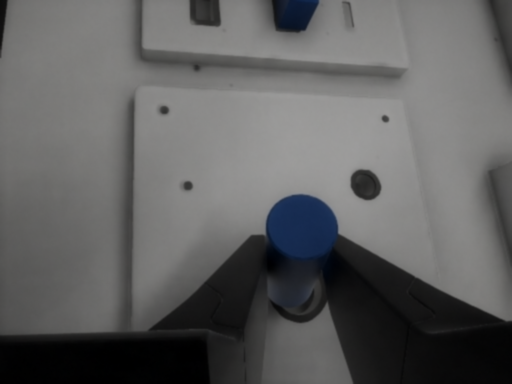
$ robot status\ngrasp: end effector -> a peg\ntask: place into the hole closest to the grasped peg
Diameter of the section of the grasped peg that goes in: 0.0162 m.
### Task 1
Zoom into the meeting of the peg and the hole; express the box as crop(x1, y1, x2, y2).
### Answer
crop(200, 144, 440, 384)
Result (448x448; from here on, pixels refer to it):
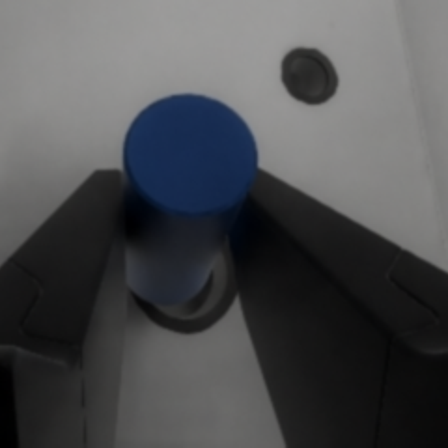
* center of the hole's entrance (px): (184, 271)
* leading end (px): (165, 260)
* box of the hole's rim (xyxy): [139, 224, 228, 319]
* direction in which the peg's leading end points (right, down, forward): [0.01, 0.47, 0.88]
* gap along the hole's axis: 4 mm
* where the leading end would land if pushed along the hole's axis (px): (158, 261)
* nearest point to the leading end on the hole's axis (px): (191, 269)
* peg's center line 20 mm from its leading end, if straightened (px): (202, 250)
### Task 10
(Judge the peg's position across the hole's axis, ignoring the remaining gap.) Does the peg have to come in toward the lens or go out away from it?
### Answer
out
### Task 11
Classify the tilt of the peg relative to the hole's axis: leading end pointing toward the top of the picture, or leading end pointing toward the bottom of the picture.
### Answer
down
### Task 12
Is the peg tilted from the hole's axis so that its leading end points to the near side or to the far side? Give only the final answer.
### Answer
far side
